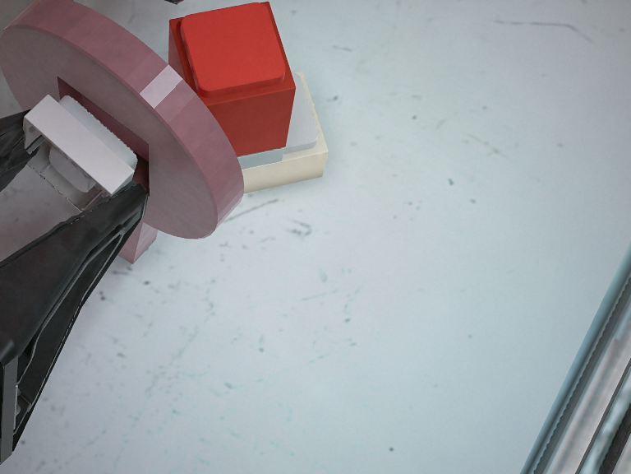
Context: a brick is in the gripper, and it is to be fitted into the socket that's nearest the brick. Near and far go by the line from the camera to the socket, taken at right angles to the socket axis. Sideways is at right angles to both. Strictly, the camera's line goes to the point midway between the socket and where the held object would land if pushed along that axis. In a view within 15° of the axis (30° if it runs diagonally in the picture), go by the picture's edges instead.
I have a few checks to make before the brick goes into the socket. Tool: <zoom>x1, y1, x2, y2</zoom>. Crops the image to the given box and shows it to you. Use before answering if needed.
<zoom>10, 30, 230, 250</zoom>
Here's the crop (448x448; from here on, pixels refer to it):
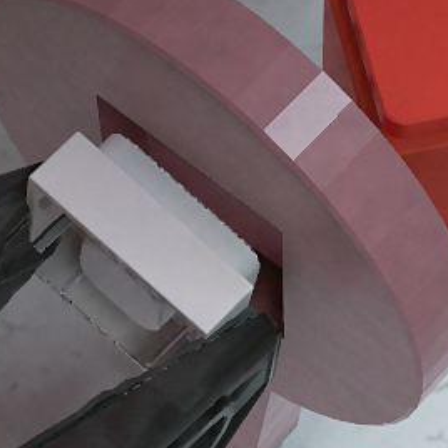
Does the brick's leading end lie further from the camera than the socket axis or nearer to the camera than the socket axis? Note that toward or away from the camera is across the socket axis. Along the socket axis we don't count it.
nearer
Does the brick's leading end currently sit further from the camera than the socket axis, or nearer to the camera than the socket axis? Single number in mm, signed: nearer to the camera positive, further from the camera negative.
1
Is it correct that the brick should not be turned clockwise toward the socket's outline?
Yes
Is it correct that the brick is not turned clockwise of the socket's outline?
No
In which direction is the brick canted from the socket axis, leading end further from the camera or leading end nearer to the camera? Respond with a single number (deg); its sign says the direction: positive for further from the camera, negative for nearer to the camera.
-0.9
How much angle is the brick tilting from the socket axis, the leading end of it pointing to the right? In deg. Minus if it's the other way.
1.2
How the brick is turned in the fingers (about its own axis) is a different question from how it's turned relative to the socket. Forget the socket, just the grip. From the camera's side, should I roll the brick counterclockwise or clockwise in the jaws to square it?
counterclockwise
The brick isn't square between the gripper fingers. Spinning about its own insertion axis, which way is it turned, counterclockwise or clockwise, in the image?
clockwise
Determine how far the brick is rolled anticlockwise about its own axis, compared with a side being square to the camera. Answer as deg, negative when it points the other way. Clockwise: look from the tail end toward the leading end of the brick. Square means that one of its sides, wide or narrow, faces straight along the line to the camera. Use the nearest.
11.4
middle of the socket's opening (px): [192, 220]
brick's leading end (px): [180, 227]
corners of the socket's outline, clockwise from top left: [95, 93], [282, 231], [284, 339], [110, 209]
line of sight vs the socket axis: 70.2°
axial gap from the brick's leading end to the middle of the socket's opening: 3 mm
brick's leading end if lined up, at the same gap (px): [180, 232]
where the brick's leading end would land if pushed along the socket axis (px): [192, 215]
